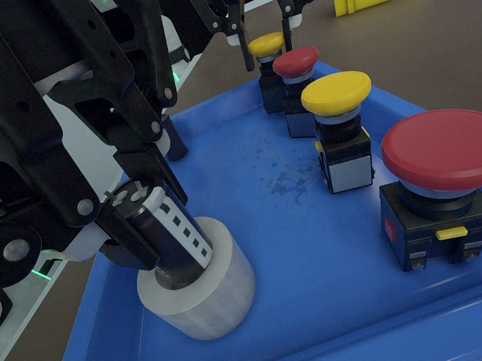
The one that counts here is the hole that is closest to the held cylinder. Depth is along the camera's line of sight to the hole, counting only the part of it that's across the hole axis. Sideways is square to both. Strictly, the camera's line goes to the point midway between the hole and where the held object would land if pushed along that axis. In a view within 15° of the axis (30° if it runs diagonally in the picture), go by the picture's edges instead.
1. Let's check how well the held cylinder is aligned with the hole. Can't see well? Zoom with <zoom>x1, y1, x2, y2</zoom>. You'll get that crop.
<zoom>110, 140, 270, 300</zoom>
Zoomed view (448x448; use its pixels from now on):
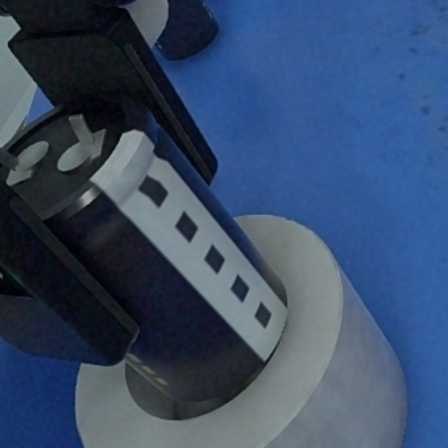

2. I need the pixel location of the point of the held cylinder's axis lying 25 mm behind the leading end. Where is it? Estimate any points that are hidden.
(151, 257)

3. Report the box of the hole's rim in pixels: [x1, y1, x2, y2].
[125, 255, 287, 420]

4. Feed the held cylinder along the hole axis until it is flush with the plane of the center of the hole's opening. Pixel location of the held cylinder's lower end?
(221, 330)

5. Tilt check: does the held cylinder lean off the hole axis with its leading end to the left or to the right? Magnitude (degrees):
1 deg right

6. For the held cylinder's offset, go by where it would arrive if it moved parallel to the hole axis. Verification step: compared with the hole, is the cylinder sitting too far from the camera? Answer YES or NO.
NO

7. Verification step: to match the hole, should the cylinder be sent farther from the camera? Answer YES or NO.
YES

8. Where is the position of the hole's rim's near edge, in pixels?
(252, 381)

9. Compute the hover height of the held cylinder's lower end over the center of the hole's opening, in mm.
0.6

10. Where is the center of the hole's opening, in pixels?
(205, 330)

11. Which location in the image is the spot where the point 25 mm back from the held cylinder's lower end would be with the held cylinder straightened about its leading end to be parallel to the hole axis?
(152, 256)
